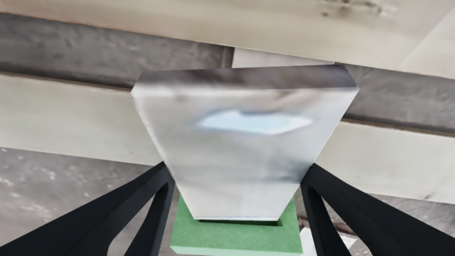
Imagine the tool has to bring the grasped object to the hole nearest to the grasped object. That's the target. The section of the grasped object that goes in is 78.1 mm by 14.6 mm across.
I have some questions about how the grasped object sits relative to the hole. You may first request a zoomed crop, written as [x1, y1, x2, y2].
[120, 36, 340, 256]
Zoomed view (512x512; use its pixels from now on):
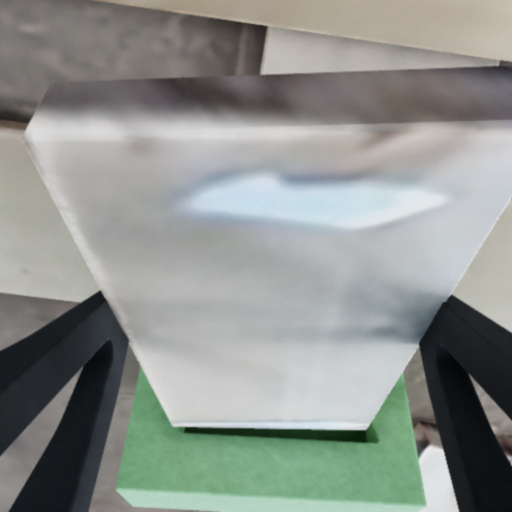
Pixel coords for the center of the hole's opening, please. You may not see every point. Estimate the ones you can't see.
x=279, y=414
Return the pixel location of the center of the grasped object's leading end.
x=267, y=410
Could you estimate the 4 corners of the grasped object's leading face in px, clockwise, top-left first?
x=176, y=390, x=360, y=394, x=365, y=431, x=171, y=427
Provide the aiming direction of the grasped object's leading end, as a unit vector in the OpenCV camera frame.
[0.03, 0.64, 0.77]
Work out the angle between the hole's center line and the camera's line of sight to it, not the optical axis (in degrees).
17°
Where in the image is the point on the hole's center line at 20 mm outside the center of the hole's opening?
x=282, y=398
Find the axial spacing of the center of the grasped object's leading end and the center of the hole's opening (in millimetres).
5.1 mm
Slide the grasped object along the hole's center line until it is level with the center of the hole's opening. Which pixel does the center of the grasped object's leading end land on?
x=266, y=414
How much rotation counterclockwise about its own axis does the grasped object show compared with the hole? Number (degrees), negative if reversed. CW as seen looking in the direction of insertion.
1
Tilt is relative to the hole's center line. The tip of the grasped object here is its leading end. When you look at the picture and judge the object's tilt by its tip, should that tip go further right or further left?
The tip should go further left.
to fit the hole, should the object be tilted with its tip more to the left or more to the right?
left
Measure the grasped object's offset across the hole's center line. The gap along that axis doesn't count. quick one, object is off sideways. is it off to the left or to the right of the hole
to the left
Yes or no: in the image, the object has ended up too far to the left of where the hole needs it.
Yes
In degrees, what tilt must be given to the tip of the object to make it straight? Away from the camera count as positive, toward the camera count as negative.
-2°
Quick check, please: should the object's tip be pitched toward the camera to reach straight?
Yes
